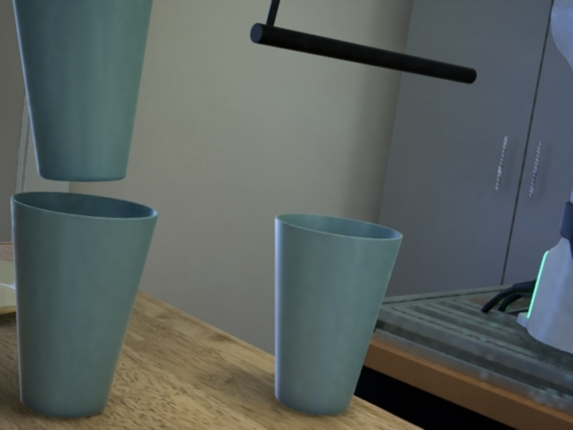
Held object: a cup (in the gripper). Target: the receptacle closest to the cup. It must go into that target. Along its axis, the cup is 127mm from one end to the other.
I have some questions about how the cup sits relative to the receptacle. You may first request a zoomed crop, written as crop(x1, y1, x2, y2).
crop(0, 0, 330, 330)
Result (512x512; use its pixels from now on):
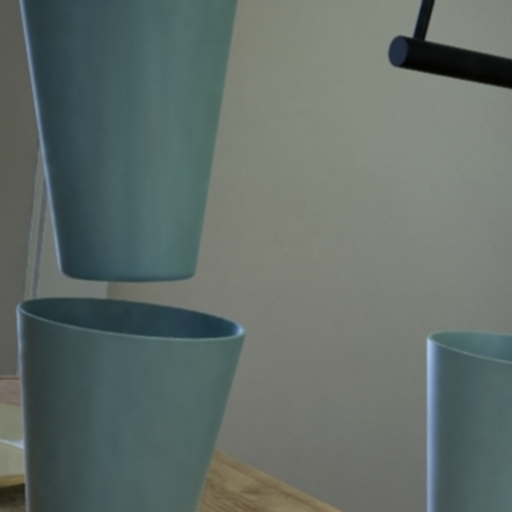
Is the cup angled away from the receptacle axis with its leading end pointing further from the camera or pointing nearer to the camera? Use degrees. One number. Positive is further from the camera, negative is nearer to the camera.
-2
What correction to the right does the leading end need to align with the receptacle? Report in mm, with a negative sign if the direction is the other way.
3.9
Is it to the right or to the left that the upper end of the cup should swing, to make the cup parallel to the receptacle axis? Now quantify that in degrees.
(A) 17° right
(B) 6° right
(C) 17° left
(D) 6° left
B
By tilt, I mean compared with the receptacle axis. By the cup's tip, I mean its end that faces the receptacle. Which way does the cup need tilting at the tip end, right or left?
Left
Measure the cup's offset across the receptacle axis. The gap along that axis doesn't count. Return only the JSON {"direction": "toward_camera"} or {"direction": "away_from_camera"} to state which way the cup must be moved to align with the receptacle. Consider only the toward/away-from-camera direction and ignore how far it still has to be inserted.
{"direction": "toward_camera"}
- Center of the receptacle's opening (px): [134, 317]
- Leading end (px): [128, 277]
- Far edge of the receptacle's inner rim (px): [135, 301]
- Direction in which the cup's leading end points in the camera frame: [-0.03, 0.99, 0.12]
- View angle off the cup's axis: 85°
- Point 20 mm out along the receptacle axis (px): [139, 266]
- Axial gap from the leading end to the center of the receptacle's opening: 13.5 mm
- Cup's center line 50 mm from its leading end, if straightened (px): [142, 152]
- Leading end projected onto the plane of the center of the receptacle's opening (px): [124, 310]
